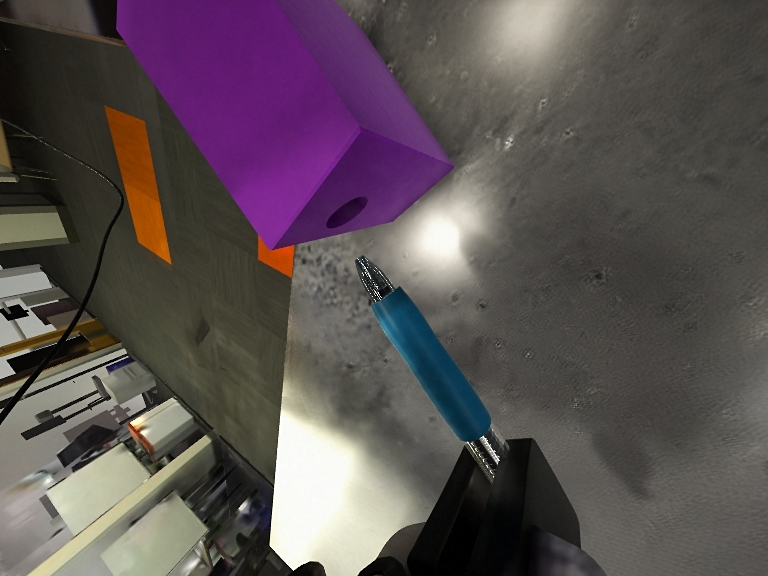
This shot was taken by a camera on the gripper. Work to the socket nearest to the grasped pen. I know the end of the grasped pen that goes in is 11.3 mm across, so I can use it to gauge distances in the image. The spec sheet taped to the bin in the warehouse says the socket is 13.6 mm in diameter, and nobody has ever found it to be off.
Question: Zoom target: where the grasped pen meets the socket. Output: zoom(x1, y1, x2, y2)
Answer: zoom(260, 200, 480, 420)
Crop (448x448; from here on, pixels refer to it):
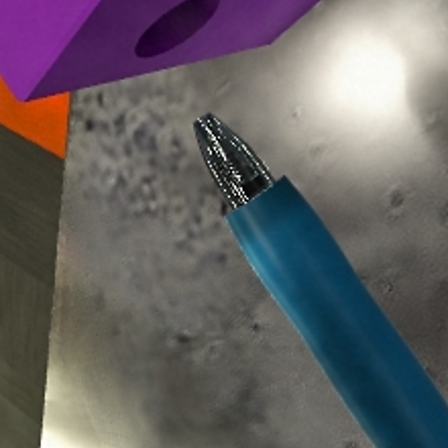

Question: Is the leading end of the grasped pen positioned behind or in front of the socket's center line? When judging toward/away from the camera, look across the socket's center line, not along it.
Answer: in front

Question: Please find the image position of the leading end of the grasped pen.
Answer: (201, 118)

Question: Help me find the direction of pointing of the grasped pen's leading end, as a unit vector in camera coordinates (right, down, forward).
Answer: [-0.56, -0.83, -0.01]

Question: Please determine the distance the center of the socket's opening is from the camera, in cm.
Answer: 6.8 cm

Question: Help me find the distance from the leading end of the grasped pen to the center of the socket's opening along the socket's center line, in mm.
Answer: 12.2

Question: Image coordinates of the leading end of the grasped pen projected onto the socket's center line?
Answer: (229, 102)

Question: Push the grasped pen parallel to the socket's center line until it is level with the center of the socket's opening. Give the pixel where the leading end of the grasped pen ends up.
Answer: (148, 40)

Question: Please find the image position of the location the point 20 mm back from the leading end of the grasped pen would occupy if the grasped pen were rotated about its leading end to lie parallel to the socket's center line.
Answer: (287, 244)
